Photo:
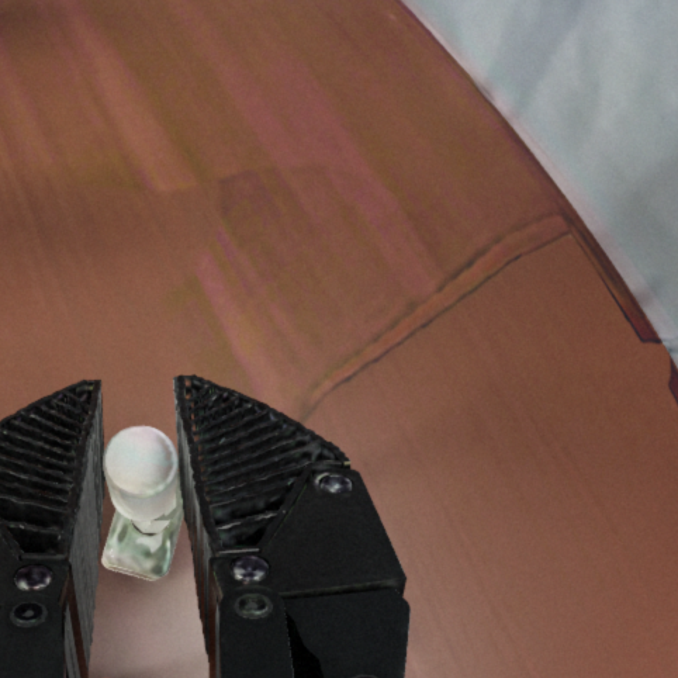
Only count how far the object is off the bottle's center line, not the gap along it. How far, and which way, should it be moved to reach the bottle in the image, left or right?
6 mm right
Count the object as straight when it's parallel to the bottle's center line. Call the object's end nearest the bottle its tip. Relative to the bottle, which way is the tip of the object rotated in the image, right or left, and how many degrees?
Right, 6 degrees
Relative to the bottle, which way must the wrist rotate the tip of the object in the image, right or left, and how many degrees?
Left, 6 degrees
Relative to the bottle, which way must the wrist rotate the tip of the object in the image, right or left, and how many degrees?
Left, 6 degrees
